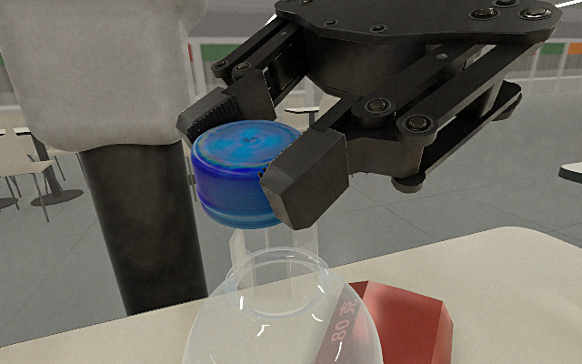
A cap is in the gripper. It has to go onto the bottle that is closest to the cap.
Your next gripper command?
Tilt the cap's tail end 17 deg farther from the camera, pivoting on its leading end. Move the cap 4.8 mm right and 6.4 mm closer to the camera. Then guide it straight on.
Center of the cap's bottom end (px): [255, 192]
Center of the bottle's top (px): [275, 231]
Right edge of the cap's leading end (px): [307, 188]
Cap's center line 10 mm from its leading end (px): [252, 163]
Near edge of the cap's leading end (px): [256, 230]
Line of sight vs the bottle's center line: 61 deg
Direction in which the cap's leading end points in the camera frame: [0.00, 0.81, 0.58]
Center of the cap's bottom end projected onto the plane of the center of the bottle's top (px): [258, 223]
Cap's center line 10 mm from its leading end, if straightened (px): [252, 159]
